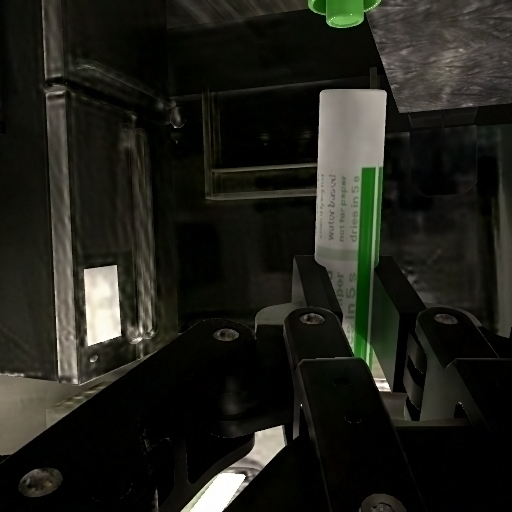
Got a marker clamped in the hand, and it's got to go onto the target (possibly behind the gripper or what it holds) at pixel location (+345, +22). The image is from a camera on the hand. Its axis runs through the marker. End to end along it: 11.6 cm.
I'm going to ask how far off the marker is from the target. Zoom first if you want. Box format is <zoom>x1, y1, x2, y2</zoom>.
<zoom>200, 0, 510, 310</zoom>
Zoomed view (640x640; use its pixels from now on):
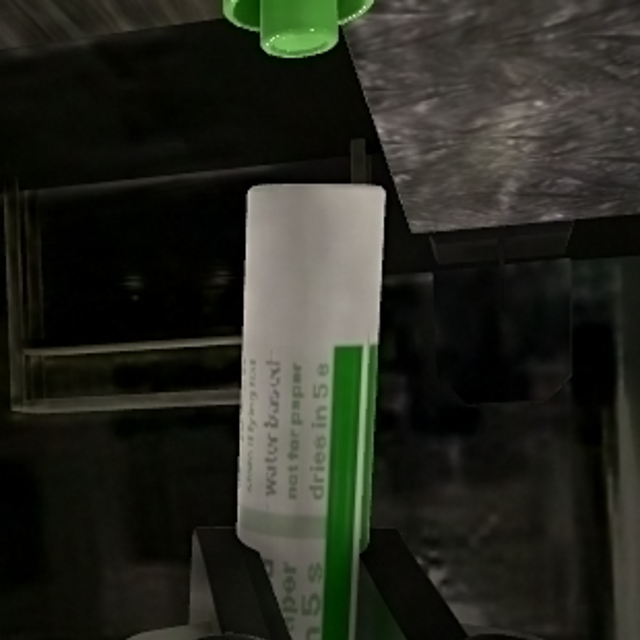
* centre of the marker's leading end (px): (316, 186)
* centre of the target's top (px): (299, 45)
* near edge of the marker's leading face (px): (315, 182)
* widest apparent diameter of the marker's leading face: 138 px
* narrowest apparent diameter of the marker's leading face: 7 px
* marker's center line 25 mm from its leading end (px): (308, 387)
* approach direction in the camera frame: [-0.03, -1.00, -0.03]
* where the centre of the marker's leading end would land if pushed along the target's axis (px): (312, 40)
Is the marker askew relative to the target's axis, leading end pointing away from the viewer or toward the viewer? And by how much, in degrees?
toward, 10 deg
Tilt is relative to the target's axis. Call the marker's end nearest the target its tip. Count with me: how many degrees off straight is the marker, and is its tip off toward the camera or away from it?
10 degrees, toward the camera.
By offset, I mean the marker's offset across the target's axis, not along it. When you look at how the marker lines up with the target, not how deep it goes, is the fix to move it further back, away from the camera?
Yes
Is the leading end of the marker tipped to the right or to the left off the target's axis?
right
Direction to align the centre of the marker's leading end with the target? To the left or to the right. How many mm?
left, 1.6 mm
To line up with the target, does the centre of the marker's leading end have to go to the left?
yes
